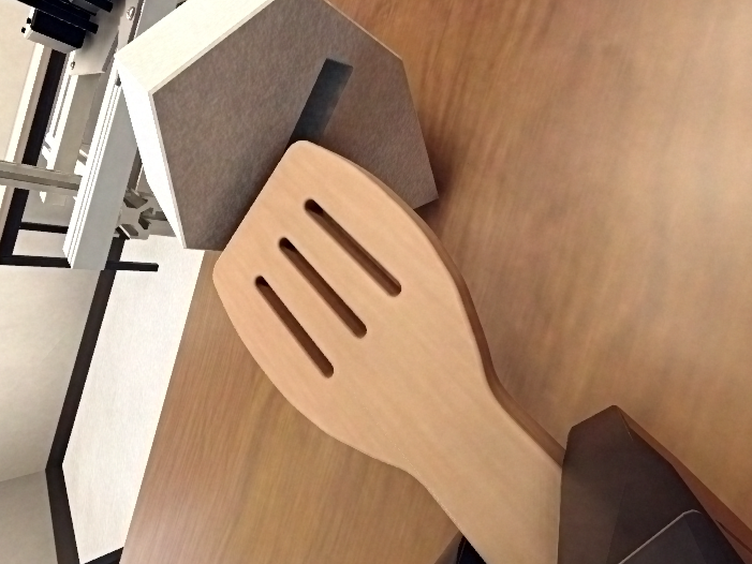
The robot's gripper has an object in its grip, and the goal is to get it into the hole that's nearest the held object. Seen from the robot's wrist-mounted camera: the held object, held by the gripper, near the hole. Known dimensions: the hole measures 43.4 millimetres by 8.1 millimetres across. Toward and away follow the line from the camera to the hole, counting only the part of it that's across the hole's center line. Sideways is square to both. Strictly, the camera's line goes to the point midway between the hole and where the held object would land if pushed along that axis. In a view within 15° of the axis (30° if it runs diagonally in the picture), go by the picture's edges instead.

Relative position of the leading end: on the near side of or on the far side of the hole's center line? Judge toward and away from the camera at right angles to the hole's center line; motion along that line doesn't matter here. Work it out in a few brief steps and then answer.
Leading end at [260, 208], hole at [301, 148]
Gap along the axis ≈ 4.7 mm
Pushed straight in, it lands at [251, 198]
Its miss has a component of 3.6 px to the near side
Scale that way ≈ 3.45 px/mm
Offset = 3.6 / 3.45 = 1.0 mm
=> near side
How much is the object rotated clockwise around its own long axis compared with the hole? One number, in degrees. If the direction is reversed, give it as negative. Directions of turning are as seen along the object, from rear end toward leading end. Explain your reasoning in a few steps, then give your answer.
Across its leading end, its midline runs from [220, 269] to [304, 140]
Matched to the hole, that would run from [224, 269] to [301, 139]
So it's rolled about 4° clockwise
=> 4
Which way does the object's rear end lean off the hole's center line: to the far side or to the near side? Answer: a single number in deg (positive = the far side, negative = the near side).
14
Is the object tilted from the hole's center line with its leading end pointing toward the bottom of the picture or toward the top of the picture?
up
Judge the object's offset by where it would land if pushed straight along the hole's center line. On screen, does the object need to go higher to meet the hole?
Yes
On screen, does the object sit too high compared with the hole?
No
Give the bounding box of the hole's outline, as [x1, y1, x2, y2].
[250, 51, 354, 229]
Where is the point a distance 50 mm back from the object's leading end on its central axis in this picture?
[437, 405]
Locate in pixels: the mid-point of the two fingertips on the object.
[589, 557]
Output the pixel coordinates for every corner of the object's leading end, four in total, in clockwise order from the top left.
[294, 136], [314, 144], [231, 269], [208, 270]
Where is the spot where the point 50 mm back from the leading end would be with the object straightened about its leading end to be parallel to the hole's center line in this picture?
[432, 393]
